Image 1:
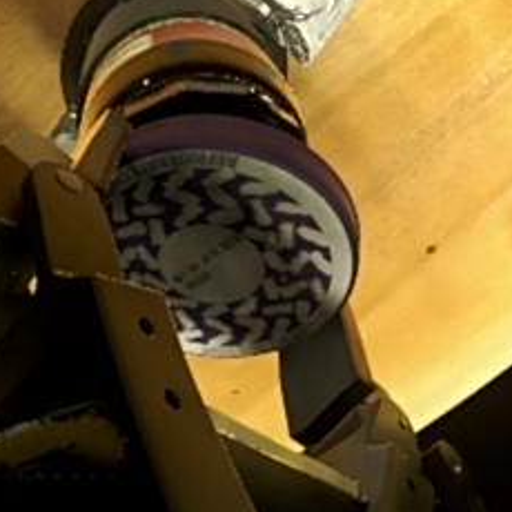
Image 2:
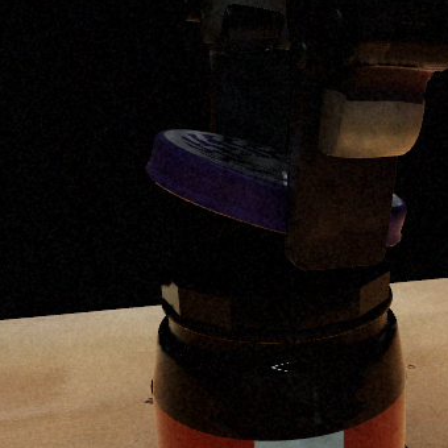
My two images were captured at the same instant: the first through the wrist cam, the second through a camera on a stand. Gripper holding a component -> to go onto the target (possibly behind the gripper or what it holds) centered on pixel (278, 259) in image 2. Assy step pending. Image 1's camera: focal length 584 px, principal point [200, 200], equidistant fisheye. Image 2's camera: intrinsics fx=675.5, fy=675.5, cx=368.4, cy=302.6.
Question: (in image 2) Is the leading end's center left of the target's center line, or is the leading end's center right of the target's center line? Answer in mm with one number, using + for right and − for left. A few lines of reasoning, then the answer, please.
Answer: Leading end at [277, 202], target at [278, 259]
Gap along the axis ≈ 14.8 mm
Pushed straight on, it lands at [279, 256]
Its miss has a component of 1.6 px right
Scale that way ≈ 3.76 px/mm
Offset = 1.6 / 3.76 = 0.4 mm
Answer: 0.4
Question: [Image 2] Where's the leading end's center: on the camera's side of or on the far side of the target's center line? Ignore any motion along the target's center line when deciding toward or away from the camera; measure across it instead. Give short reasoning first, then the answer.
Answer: Image 2: leading end at [277, 202], target at [278, 259]
Image 1: leading end at [215, 240], target at [205, 203]
Let g be the gap along the axis, d the offset away from image 2's camera, and s the offset to the right in image 2
s ≈ 0.4 mm
In image 2 it looks 14.9 mm out along the axis: 0.95 g + 0.31 d = 14.9
In image 1 it looks 9.1 mm out along the axis: 0.47 g + 0.83 d + 0.3 s = 9.1
Solving: g = 14.9 mm, d = 2.4 mm
Answer: far side
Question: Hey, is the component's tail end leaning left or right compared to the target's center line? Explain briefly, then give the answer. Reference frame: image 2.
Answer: Leading end at [277, 202]
10 mm back along its center line: [287, 165]
If it were straight, that would be at [276, 164]
The difference has a component of 11.1 px right
At about 3.91 px/mm, that's 11.1 / 3.91 = 2.8 mm
Its tail end leans asin(2.8 / 10) = 16° that way, so its leading end points left
Answer: right
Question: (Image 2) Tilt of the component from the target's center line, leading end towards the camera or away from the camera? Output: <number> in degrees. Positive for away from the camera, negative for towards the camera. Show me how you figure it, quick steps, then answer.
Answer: If it were straight, the component would be seen about 77° from end-on
It's seen about 79° from end-on
Its tail end leans 79 - 77 = 2° away from the camera, so its leading end points towards the camera
Answer: -2
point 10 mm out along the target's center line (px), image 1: [209, 222]
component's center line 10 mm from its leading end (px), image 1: [210, 270]
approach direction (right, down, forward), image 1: [-0.09, -0.45, 0.89]
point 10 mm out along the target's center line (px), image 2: [276, 223]
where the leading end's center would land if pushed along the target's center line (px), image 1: [208, 211]
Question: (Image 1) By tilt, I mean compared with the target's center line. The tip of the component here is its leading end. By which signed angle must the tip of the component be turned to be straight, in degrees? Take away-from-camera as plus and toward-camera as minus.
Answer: +8°
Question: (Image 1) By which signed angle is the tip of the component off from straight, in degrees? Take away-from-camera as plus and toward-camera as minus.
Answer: -8°
